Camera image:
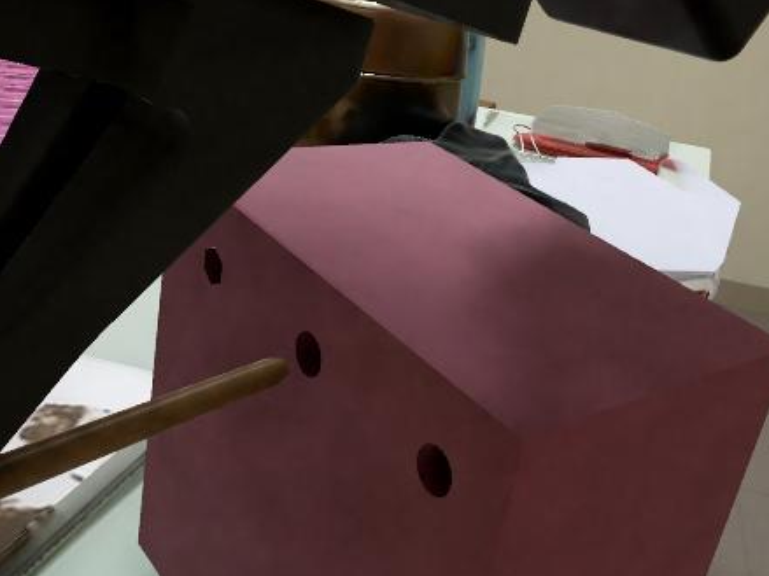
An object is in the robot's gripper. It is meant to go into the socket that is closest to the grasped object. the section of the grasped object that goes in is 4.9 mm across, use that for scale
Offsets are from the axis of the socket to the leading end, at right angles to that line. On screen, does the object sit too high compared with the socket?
No
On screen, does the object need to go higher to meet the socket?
Yes
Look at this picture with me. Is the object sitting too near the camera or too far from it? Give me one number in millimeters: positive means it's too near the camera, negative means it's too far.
+1.4 mm
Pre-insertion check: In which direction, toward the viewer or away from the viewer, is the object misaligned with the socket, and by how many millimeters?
Toward the viewer, 1.4 mm
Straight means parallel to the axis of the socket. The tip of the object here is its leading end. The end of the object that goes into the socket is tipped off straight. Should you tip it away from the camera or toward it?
away
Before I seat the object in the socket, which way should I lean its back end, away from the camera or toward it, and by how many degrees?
Toward the camera, by 6 degrees.
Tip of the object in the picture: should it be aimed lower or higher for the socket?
lower
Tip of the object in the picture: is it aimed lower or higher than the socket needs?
higher
